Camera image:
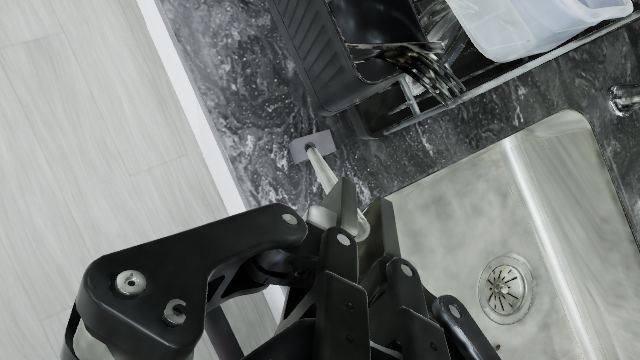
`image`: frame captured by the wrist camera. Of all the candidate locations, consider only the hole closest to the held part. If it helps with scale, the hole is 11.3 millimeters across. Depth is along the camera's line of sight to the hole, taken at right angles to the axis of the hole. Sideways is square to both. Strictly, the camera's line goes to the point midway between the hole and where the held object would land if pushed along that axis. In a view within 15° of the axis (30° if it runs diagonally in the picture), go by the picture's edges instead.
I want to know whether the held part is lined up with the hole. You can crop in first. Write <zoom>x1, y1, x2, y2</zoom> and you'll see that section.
<zoom>260, 100, 360, 200</zoom>
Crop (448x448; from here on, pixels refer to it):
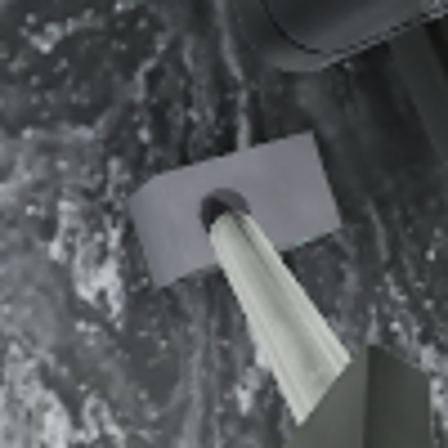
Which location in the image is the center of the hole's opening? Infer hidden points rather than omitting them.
(225, 213)
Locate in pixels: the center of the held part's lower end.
(234, 235)
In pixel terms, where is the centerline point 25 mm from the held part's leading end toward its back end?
(245, 253)
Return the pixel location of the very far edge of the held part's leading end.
(255, 224)
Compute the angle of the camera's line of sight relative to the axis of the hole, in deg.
18
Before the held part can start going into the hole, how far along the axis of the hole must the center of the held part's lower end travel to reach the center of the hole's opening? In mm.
Unclear from this far: probably 7 to 43 mm. A closer look would help.
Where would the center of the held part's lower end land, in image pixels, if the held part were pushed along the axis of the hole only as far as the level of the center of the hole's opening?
(220, 243)
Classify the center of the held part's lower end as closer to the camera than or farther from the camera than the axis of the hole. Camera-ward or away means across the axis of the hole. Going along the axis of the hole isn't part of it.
closer
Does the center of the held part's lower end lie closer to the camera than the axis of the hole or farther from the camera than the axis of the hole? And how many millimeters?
4 mm closer
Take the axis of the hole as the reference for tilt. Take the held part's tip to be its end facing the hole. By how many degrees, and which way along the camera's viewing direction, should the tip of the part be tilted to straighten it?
18° toward the camera
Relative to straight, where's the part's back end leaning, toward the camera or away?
It's leaning toward the camera.
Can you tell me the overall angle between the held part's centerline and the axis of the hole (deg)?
20
